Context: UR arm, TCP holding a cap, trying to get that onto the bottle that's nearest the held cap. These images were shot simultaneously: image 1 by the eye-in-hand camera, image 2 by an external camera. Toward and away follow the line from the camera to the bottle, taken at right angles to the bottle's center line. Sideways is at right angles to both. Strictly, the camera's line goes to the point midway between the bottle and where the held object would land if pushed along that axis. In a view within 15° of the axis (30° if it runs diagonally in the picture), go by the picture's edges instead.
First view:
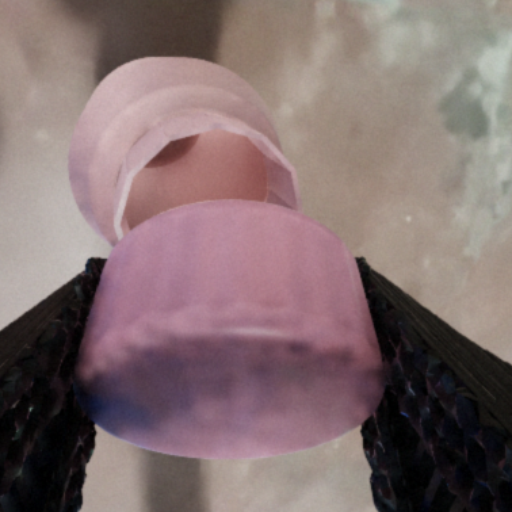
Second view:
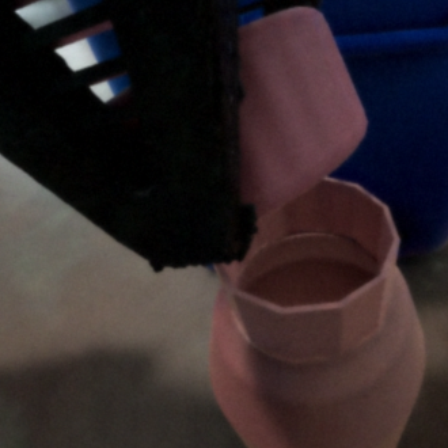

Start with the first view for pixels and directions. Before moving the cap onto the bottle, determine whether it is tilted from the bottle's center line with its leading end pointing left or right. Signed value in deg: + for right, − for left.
24

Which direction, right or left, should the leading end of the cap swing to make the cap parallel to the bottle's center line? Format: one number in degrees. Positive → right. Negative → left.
-24

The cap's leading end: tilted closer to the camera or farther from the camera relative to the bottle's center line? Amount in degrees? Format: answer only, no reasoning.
18° closer

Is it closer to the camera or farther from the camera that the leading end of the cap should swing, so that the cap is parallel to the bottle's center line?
farther

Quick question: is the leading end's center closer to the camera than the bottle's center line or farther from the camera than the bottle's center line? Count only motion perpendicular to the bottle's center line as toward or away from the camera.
farther

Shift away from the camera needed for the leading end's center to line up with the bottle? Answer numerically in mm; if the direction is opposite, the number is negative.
-7.6
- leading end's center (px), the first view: (231, 281)
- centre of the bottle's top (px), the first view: (214, 218)
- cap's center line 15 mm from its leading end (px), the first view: (231, 349)
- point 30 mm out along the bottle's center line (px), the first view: (251, 277)
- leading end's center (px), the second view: (262, 181)
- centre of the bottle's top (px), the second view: (303, 231)
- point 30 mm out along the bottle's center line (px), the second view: (292, 125)
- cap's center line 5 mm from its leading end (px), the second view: (251, 162)
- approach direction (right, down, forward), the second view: [0.06, 0.72, 0.69]
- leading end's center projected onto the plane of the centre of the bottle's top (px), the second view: (271, 229)
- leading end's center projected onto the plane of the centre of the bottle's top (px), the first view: (215, 250)

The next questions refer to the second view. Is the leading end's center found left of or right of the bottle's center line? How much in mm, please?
8.1 mm left

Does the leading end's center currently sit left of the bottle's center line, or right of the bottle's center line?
left
